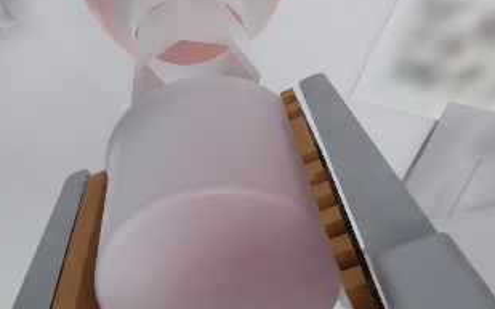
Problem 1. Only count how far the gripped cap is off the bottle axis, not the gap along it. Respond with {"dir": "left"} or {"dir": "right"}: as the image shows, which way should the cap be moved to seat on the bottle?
{"dir": "left"}
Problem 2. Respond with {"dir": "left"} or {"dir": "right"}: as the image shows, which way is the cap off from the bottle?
{"dir": "right"}
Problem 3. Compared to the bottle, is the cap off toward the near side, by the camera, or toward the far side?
Toward the far side, 2 mm.
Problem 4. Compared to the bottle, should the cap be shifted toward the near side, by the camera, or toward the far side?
Toward the near side, 2 mm.
